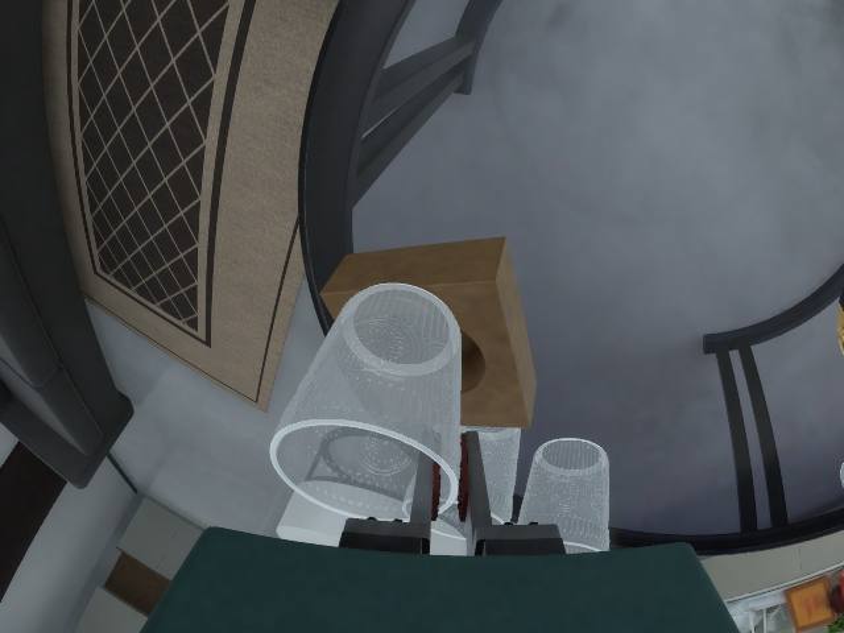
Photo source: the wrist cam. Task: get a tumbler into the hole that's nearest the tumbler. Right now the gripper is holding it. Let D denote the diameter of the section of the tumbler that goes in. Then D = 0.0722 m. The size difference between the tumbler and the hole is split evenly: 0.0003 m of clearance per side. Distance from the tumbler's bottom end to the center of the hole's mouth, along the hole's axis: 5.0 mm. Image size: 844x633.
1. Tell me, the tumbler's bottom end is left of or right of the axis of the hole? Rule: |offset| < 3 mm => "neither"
left

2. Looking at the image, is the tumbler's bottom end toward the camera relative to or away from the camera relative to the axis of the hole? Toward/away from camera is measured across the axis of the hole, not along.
toward

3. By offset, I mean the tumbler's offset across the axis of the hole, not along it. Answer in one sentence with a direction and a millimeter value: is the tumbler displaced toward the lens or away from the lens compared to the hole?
It is displaced 22 mm toward the lens.

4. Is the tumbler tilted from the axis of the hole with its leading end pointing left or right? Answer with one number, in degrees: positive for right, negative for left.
-7

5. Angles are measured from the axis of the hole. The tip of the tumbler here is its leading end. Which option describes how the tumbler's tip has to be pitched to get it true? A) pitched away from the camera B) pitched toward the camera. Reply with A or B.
B

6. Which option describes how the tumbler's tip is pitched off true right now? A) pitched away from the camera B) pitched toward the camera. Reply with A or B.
A
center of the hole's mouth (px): (426, 358)
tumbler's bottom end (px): (400, 329)
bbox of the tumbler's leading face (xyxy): [345, 281, 457, 369]
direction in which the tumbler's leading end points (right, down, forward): [0.13, -0.62, 0.78]
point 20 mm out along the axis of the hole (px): (416, 384)
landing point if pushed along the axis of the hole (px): (403, 323)
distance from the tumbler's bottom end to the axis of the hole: 30 mm
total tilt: 10°
